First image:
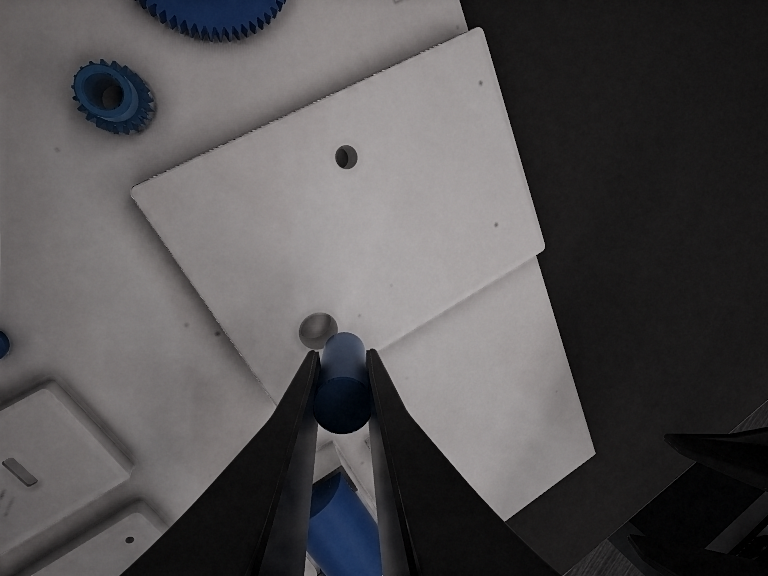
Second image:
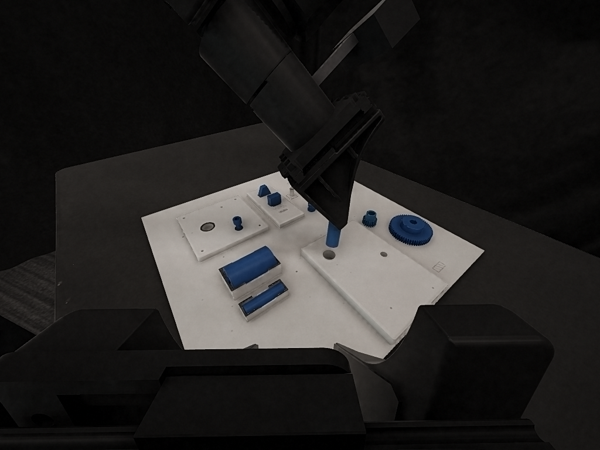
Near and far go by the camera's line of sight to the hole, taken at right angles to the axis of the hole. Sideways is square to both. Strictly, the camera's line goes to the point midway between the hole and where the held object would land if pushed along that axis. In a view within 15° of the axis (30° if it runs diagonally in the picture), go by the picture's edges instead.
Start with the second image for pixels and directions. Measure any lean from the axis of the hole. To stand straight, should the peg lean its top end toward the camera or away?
toward
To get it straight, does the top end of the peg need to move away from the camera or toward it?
Toward
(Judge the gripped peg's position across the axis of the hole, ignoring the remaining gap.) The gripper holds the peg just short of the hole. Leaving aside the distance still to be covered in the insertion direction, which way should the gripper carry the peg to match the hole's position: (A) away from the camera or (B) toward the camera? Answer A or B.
A
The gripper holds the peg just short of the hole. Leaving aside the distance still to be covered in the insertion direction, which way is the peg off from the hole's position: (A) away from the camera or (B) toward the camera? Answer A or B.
B
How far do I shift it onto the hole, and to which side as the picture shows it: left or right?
1.9 mm to the left
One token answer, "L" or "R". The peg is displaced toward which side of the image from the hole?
R
